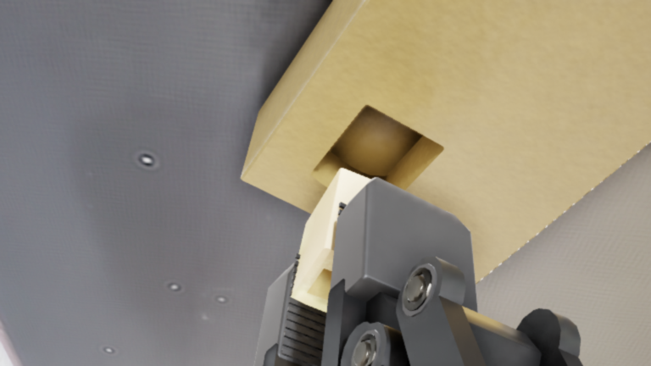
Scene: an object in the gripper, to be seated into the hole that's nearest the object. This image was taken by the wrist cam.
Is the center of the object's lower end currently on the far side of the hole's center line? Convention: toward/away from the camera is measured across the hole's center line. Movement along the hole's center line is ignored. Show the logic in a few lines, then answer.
Leading end at (358, 213), hole at (373, 164)
Gap along the axis ≈ 7.1 mm
Pushed straight in, it lands at (360, 184)
Its miss has a component of 20.5 px to the far side
Scale that way ≈ 4.51 px/mm
Offset = 20.5 / 4.51 = 4.5 mm
Answer: yes
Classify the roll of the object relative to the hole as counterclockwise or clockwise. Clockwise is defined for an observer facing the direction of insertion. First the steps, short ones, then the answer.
Across its leading end, its midline runs from (321, 198) to (395, 227)
Matched to the hole, that would run from (323, 195) to (392, 230)
So it's rolled about 8° counterclockwise
Answer: counterclockwise
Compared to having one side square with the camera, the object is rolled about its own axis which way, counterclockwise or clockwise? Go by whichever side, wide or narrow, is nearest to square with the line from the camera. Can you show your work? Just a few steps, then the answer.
Across its leading end, its midline runs from (321, 198) to (395, 227)
Square to the camera, that would run from (318, 206) to (398, 219)
So it's rolled about 18° clockwise
Answer: clockwise
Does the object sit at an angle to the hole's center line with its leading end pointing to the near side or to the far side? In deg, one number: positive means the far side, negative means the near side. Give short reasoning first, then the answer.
If it were straight, the object would be seen about 44° from end-on
It's seen about 48° from end-on
Its back end leans 48 - 44 = 4° to the far side, so its leading end points to the near side
Answer: -4
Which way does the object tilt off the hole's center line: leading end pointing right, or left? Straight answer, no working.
right
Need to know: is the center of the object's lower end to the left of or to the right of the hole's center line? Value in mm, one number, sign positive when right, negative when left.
-1.9
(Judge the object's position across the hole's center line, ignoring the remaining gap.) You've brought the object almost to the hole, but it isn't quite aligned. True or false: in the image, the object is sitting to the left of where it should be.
True
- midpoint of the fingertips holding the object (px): (366, 232)
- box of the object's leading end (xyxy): [303, 167, 417, 253]
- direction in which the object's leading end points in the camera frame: [0.15, -0.71, 0.69]
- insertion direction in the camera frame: [0.09, -0.66, 0.74]
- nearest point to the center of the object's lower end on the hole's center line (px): (371, 193)
